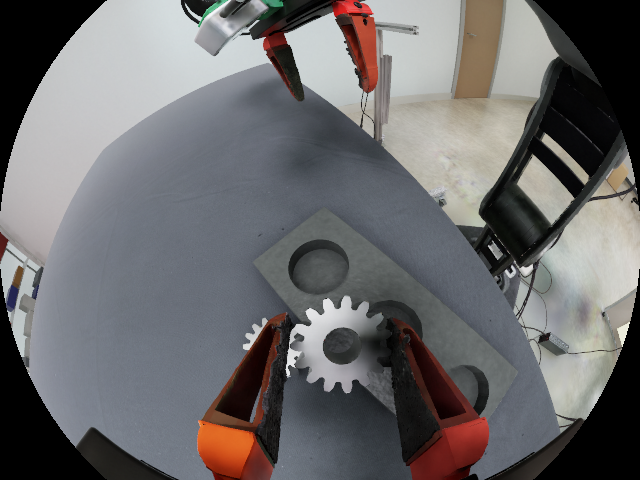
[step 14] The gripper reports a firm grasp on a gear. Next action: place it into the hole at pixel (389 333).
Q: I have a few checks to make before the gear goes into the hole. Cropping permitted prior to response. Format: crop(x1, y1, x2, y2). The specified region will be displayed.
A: crop(200, 220, 430, 450)
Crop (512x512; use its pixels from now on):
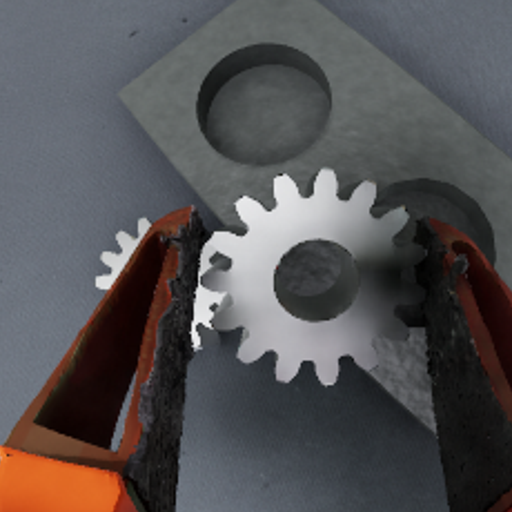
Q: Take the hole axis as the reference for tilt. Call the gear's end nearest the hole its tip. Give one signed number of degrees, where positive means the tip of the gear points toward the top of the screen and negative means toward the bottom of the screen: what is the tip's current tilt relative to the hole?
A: 14
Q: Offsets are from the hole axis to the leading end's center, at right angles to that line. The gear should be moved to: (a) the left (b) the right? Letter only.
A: b
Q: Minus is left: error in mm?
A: -31.6 mm
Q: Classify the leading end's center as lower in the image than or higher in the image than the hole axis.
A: Lower
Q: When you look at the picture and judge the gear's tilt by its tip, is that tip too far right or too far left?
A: The tip is too far left.
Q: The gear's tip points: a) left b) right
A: a
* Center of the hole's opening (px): (421, 251)
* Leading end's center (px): (308, 264)
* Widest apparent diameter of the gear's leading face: 181 px
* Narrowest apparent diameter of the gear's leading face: 172 px
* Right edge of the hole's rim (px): (495, 242)
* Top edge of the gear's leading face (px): (307, 175)
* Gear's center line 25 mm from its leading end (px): (316, 281)
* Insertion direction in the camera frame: [0.13, 0.54, 0.83]
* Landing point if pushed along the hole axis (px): (312, 275)
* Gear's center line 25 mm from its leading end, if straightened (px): (301, 248)
